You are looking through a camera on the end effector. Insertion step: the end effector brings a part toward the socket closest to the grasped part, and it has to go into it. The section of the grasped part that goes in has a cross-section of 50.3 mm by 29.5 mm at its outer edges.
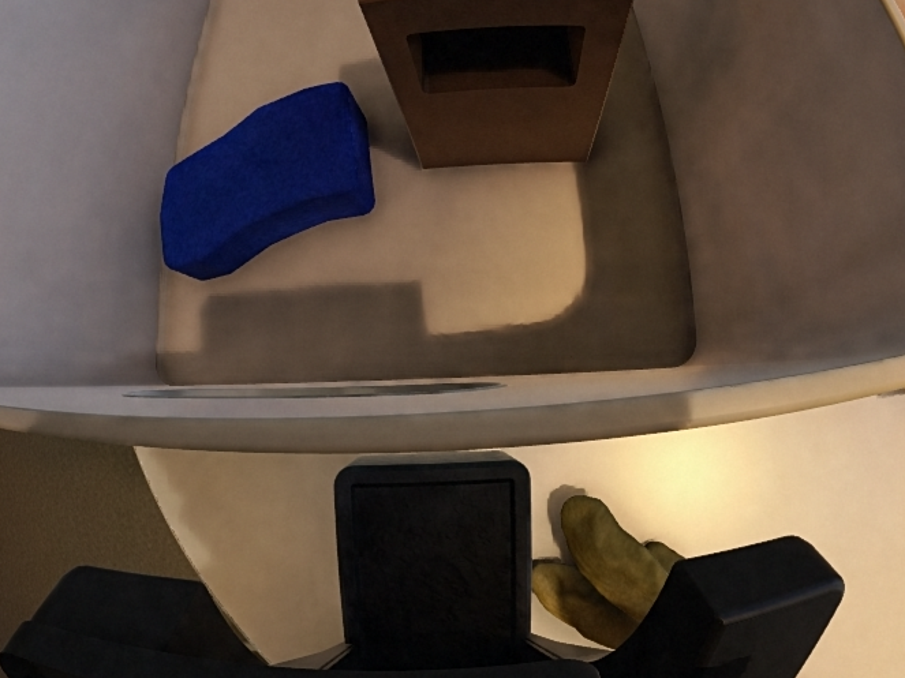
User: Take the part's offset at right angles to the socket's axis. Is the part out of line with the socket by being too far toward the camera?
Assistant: No

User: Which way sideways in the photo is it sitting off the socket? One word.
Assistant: left

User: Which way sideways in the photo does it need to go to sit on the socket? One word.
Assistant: right

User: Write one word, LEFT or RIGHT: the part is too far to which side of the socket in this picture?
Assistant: LEFT
